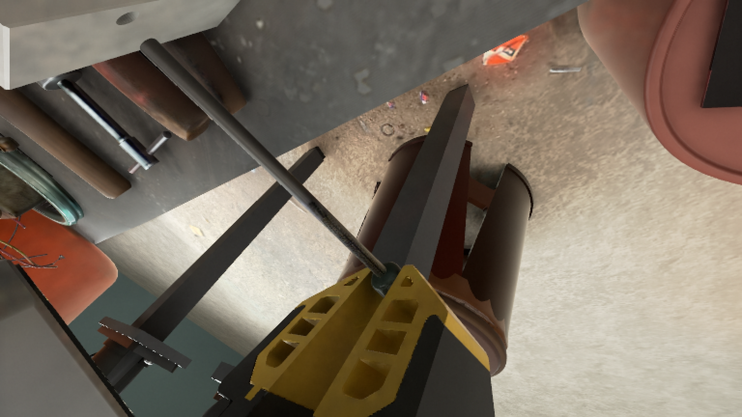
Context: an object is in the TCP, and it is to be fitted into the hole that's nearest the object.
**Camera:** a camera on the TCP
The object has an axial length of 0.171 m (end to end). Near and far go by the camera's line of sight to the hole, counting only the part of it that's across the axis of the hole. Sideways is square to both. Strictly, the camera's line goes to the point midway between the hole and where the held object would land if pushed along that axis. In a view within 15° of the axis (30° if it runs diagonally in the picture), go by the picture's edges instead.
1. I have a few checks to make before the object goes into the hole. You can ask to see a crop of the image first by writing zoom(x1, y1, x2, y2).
zoom(70, 0, 240, 170)
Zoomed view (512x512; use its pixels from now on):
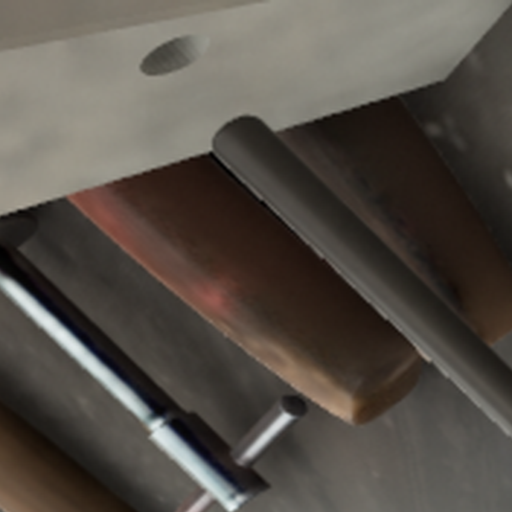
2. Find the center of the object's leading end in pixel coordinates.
(232, 130)
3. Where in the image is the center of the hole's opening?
(175, 55)
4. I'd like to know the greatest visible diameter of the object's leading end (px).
59
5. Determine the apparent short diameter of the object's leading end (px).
27
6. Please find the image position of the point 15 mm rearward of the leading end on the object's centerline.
(380, 279)
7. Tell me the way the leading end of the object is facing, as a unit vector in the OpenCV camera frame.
[-0.59, -0.69, -0.42]
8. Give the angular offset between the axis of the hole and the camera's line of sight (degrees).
72
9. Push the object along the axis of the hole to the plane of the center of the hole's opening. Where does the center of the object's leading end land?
(157, 41)
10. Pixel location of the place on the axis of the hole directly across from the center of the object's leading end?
(246, 139)
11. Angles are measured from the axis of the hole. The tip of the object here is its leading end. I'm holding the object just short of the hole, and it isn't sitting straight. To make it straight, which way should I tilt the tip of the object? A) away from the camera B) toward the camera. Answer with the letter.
B
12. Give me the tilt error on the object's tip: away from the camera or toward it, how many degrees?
Away from the camera, 6°
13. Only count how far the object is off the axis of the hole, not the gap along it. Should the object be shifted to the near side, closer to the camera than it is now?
No
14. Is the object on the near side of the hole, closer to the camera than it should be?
Yes
